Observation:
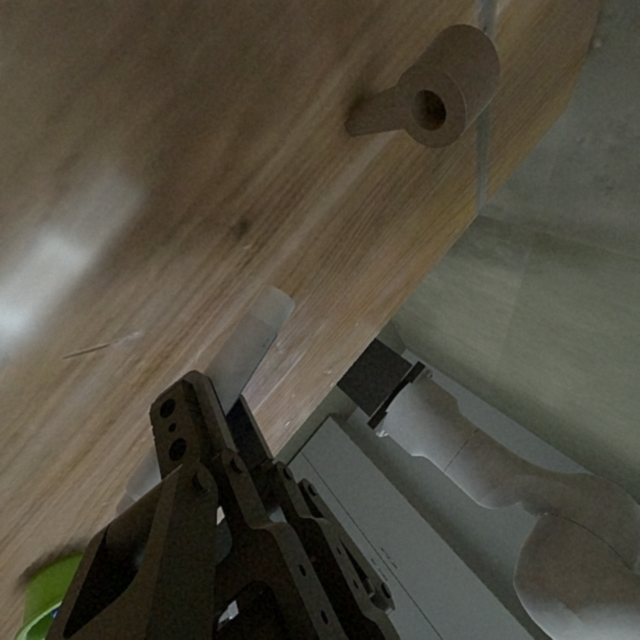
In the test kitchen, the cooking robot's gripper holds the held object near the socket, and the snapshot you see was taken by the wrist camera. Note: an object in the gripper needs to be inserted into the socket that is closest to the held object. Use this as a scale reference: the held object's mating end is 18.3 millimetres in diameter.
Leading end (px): (279, 296)
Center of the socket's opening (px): (427, 111)
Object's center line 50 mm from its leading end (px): (218, 388)
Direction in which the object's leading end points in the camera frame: [0.48, -0.82, 0.32]
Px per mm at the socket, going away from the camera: 1.7
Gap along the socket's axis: 120.6 mm
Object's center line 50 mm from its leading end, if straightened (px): (211, 375)
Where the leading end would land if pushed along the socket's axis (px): (435, 114)
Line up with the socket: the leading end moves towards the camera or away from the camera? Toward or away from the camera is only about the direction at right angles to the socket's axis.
Away
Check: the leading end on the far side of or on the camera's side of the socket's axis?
Camera's side
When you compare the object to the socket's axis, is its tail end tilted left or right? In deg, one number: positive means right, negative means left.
6
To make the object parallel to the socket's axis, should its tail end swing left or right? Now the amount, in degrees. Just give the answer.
Left, 6°
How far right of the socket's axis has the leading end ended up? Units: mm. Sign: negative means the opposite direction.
3.9
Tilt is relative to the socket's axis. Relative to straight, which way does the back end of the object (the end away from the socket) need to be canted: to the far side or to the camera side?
Far side
